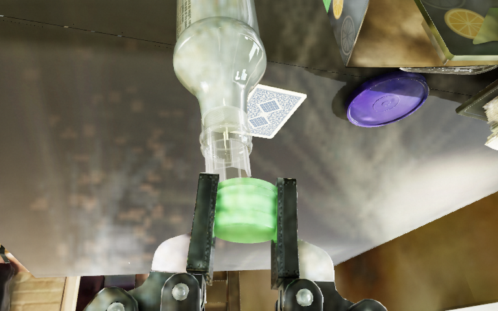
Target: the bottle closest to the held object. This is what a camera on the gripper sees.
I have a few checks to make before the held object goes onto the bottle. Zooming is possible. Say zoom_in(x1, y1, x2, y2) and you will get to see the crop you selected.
zoom_in(180, 90, 340, 250)
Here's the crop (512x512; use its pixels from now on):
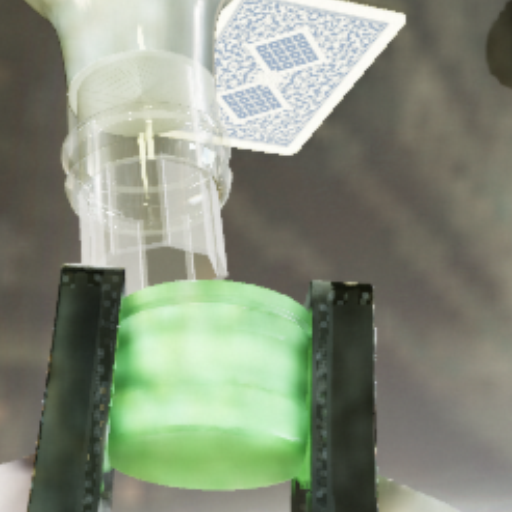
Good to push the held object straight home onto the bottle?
Not yet. Swing the held object's tail end 7.6 deg right, pivoting on its leading end. Move the held object 7 mm left and 12 mm to the far side. Then slide it straight on.
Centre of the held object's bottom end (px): (212, 323)
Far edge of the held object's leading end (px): (213, 361)
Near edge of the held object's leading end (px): (210, 278)
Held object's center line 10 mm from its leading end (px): (208, 400)
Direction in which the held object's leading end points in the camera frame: [0.04, -0.87, 0.50]
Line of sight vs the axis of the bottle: 63.6 deg
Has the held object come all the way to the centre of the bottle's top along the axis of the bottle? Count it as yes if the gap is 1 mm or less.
No
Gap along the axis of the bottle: 13 mm
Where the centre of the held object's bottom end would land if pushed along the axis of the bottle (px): (202, 229)
